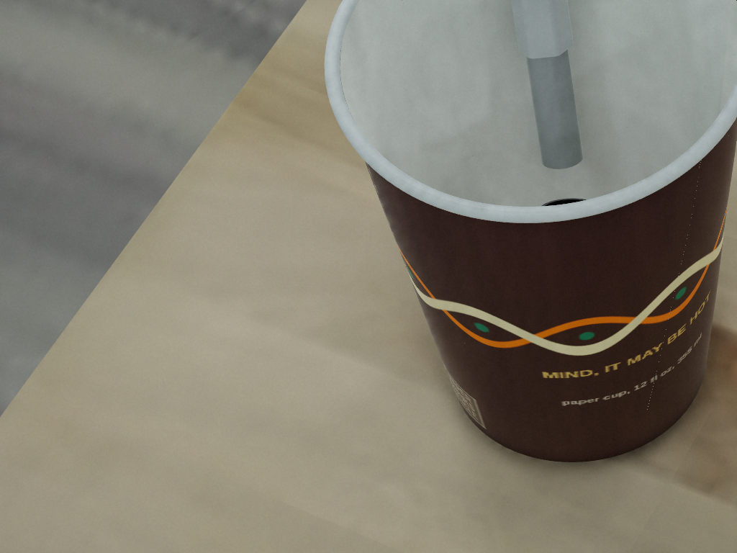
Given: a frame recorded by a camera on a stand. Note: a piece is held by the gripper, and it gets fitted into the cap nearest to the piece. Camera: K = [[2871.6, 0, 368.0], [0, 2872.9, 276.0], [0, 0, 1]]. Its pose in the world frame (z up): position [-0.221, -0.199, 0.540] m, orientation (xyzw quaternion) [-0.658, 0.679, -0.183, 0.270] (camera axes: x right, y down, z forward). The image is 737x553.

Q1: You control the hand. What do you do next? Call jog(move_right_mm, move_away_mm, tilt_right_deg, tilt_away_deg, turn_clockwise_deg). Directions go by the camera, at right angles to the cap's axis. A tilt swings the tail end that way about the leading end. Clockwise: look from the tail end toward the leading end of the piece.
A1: jog(0.1, 2.1, 3, 10, 0)
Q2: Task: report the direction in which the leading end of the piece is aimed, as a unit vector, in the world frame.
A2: [-0.38, -0.05, -0.92]
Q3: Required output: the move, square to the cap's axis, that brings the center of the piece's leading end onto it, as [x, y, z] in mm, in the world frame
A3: [1.8, 0.0, -1.1]
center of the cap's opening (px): (566, 207)
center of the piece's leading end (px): (562, 159)
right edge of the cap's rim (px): (590, 205)
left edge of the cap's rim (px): (542, 209)
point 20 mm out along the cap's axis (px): (559, 119)
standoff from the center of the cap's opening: 11.7 mm
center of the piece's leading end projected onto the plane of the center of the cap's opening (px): (566, 210)
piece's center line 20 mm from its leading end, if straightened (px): (555, 69)
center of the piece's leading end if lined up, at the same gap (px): (562, 155)
